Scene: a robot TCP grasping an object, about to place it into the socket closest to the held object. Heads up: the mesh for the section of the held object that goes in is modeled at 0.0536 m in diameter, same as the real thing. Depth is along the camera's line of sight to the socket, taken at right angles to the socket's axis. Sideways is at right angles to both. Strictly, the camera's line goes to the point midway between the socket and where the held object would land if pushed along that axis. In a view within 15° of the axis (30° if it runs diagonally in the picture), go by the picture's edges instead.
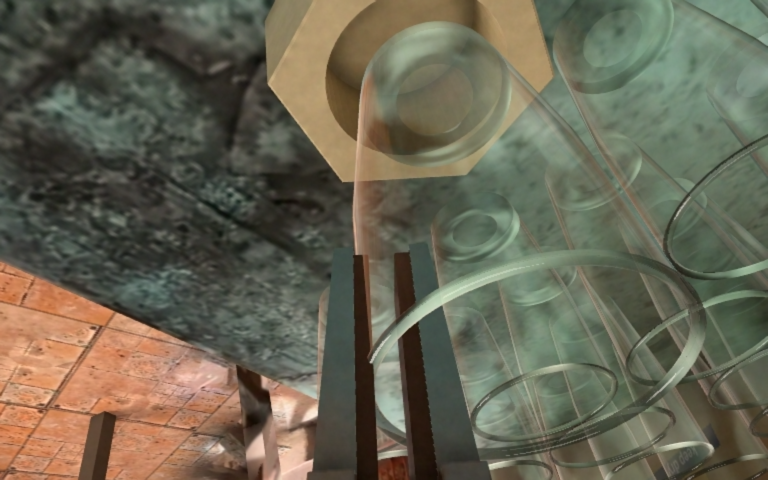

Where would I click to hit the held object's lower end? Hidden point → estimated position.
(431, 92)
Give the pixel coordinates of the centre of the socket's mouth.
(417, 80)
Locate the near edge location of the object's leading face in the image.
(405, 27)
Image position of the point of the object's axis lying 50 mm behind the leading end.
(466, 187)
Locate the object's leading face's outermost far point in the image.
(453, 146)
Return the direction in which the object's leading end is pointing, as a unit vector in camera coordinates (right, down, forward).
[-0.11, -0.67, 0.73]
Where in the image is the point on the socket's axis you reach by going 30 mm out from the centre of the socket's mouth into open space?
(439, 135)
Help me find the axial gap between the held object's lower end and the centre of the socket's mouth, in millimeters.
4.7 mm
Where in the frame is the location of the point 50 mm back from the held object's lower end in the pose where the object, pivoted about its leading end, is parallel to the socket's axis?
(475, 196)
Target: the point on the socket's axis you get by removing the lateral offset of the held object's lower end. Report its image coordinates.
(420, 88)
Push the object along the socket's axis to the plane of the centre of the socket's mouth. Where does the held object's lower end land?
(428, 84)
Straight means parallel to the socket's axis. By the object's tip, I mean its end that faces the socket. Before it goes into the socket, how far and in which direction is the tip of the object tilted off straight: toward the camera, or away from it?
5° away from the camera
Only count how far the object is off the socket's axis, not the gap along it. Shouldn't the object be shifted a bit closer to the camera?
Yes
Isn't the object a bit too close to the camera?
No
